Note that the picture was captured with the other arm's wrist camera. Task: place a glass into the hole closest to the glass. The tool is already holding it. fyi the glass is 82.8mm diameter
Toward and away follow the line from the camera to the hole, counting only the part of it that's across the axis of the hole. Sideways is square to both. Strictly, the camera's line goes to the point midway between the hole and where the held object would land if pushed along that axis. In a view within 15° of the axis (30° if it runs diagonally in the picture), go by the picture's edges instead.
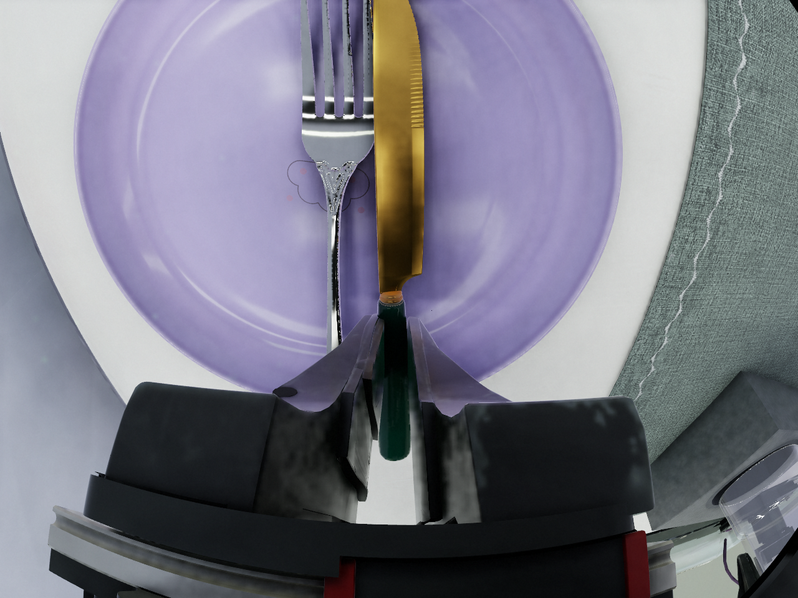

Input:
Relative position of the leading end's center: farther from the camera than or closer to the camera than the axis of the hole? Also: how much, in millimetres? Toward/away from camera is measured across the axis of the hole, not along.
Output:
Can't tell exactly from this view: somewhere between 9.0 mm closer and 9.0 mm farther. I'd look again from closer, or from another side.

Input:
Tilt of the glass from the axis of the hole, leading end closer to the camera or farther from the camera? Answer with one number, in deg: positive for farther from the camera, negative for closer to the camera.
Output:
+4

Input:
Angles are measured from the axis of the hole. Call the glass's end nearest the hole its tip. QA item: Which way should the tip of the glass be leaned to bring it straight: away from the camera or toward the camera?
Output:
The tip should be leaned 4° toward the camera.

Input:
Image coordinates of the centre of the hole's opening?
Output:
[754, 477]

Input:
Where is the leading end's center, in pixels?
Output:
[760, 477]

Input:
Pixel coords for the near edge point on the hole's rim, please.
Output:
[748, 467]

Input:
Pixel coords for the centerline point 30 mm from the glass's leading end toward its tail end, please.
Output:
[774, 507]

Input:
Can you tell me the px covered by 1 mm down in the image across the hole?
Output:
1.2

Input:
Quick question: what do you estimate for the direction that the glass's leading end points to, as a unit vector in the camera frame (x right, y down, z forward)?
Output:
[0.07, -0.53, 0.84]

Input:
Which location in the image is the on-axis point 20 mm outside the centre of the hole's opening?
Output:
[763, 496]

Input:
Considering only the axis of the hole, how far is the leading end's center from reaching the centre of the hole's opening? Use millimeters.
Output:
3.4 mm

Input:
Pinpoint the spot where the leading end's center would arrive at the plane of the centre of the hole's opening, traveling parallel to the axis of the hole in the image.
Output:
[758, 474]

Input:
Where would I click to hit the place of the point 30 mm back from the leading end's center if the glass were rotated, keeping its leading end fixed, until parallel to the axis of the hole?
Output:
[774, 507]
